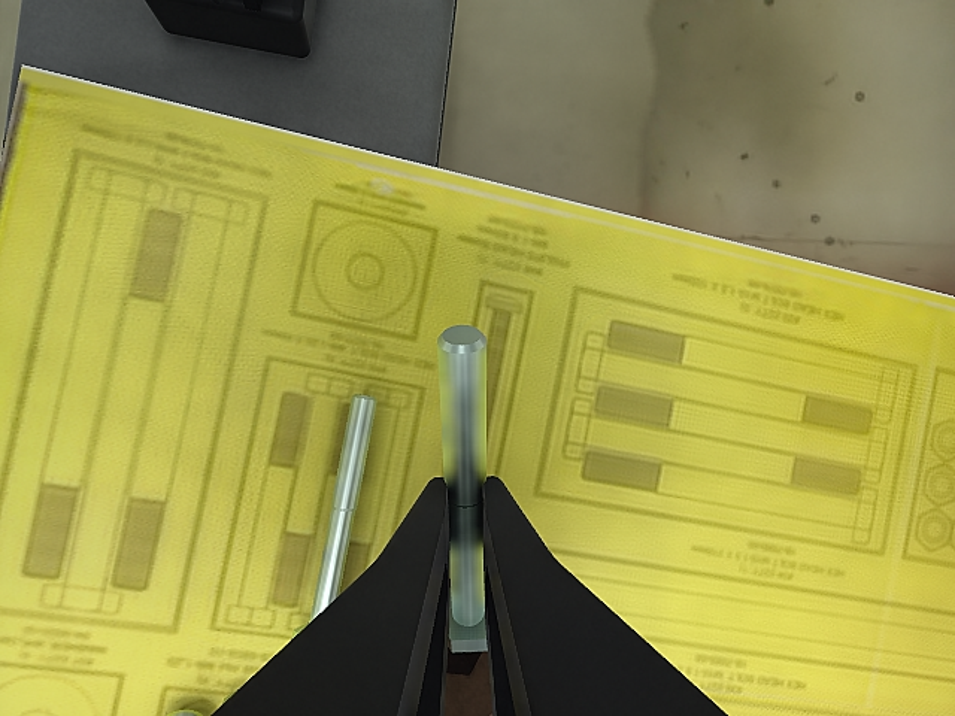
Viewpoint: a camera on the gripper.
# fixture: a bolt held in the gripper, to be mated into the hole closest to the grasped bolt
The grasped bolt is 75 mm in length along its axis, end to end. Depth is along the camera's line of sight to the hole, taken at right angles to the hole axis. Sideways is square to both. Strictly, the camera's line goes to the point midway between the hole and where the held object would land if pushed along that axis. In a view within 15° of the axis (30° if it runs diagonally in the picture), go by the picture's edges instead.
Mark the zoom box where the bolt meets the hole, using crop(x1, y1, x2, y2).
crop(320, 396, 640, 716)
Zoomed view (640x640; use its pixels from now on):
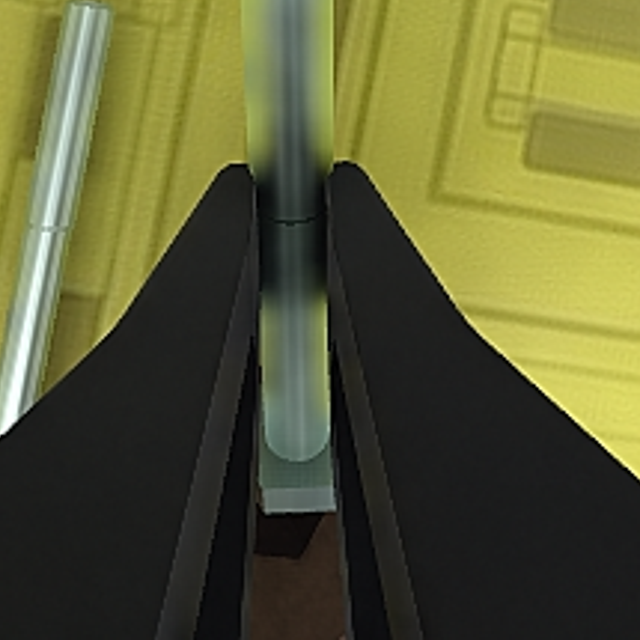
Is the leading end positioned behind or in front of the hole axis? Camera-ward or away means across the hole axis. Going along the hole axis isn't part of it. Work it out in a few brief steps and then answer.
Leading end at [297, 459], hole at [264, 494]
Gap along the axis ≈ 10.7 mm
Pushed straight in, it lands at [274, 512]
Its miss has a component of 10.6 px toward the viewer
Scale that way ≈ 7.95 px/mm
Offset = 10.6 / 7.95 = 1.3 mm
Answer: In front
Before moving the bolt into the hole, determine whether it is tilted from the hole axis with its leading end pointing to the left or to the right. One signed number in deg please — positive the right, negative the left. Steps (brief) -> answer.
Leading end at [297, 459]
50 mm back along its center line: [290, 125]
If it were straight, that would be at [438, 141]
The difference has a component of 140.9 px to the left
At about 11.4 px/mm, that's 140.9 / 11.4 = 12.4 mm
Its back end leans asin(12.4 / 50) = 14° that way, so its leading end points to the right
Answer: 14
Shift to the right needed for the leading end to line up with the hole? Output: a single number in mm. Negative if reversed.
-1.9
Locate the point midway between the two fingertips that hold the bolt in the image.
[292, 213]
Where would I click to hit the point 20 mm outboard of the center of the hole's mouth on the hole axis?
[307, 393]
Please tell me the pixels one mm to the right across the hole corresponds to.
8.7
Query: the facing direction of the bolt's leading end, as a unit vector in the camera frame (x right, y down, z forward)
[0.01, 0.83, 0.55]
